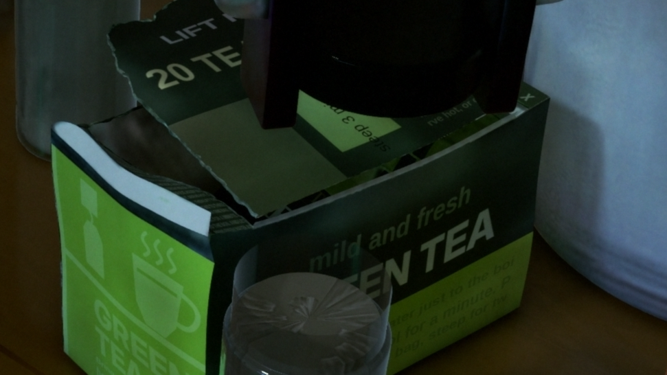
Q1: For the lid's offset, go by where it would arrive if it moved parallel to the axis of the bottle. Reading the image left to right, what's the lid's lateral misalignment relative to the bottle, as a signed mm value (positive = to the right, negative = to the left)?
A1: +8.8 mm
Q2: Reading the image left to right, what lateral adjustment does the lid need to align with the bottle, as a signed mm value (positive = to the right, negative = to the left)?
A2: -8.8 mm
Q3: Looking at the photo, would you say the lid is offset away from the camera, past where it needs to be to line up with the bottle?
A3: No
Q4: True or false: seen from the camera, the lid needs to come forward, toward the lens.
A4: False
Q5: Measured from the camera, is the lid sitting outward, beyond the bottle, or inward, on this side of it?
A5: Inward
